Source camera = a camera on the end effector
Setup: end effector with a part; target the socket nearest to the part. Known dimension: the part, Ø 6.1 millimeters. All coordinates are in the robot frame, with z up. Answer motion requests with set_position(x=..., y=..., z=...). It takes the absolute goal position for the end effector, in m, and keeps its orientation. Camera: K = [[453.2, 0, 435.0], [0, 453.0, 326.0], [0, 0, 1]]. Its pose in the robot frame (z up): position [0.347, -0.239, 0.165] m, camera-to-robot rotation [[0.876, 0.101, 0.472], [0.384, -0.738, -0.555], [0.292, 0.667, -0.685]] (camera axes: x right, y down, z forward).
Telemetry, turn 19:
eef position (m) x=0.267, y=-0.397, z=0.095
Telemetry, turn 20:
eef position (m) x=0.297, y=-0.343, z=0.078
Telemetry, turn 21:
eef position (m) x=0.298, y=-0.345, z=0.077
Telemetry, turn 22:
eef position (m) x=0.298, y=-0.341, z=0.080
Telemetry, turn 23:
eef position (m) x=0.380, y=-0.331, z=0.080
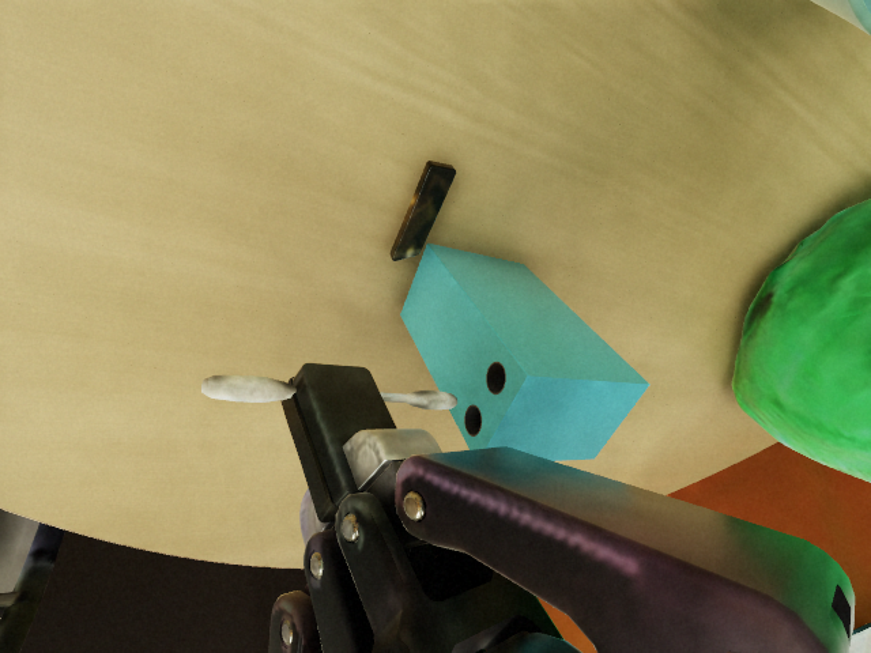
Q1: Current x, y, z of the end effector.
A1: x=0.380, y=-0.331, z=0.080

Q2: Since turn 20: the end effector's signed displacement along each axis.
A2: x=0.083, y=0.012, z=0.002

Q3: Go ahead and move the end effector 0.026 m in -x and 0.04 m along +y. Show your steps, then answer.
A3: Now at x=0.380, y=-0.331, z=0.080
Move by x=-0.026, y=0.040, z=0.000
x: 0.380 - 0.026 = 0.354
y: -0.331 + 0.040 = -0.291
z: 0.080 + 0.000 = 0.080
=> set_position(x=0.354, y=-0.291, z=0.080)
